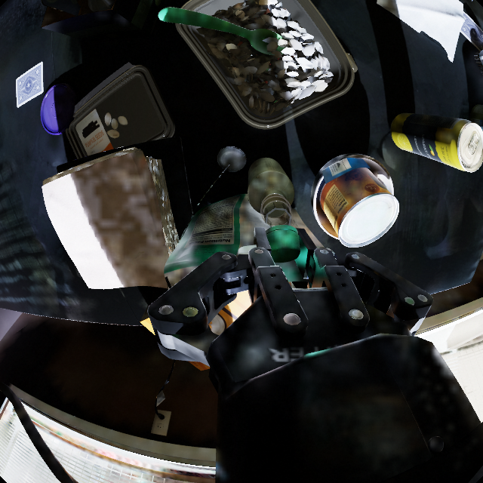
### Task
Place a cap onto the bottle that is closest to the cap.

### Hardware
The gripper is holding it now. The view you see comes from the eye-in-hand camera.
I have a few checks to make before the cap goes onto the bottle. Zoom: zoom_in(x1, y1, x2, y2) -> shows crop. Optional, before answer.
zoom_in(230, 170, 330, 270)
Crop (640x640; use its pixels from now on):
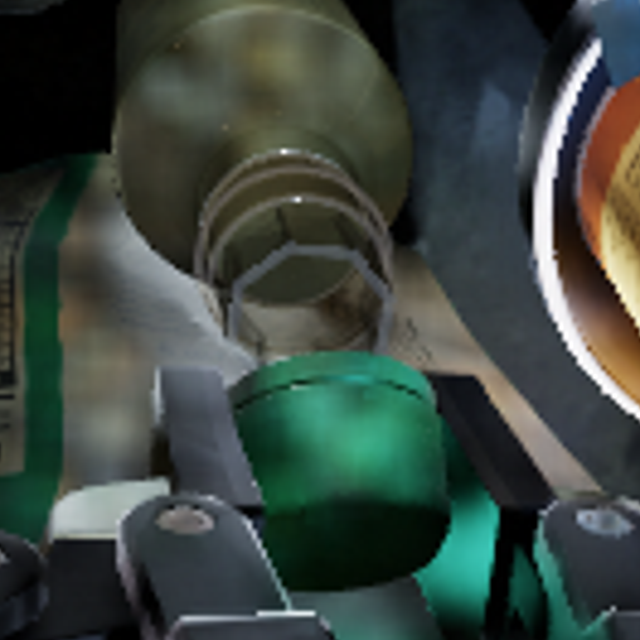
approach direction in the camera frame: [0.04, -0.49, 0.87]
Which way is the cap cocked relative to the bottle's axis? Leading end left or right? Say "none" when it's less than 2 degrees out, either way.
right
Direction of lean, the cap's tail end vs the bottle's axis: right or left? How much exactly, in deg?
7 degrees left
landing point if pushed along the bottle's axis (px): (313, 365)
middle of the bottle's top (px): (310, 321)
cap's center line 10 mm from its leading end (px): (332, 488)
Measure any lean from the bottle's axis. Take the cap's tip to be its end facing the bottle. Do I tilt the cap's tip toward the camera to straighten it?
No.
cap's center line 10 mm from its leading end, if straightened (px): (334, 452)
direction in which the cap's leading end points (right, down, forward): [0.00, -0.88, 0.48]
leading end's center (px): (324, 409)
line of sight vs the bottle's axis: 25 degrees
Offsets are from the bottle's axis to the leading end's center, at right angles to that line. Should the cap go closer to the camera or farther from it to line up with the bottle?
Closer
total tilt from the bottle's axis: 32 degrees
